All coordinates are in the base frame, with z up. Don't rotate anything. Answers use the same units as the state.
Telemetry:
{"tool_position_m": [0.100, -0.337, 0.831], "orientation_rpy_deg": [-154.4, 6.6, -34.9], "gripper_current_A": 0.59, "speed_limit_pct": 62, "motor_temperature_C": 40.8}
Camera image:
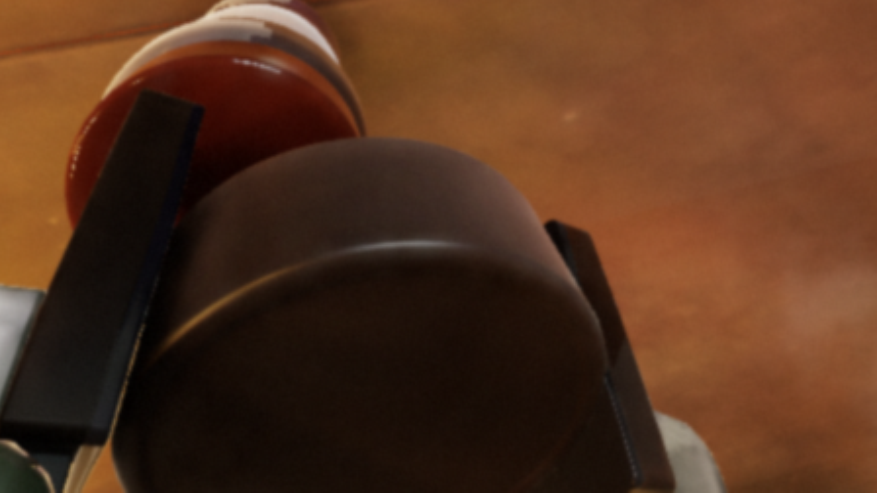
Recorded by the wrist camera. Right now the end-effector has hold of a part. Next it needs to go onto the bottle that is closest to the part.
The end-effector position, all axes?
[0.100, -0.337, 0.831]
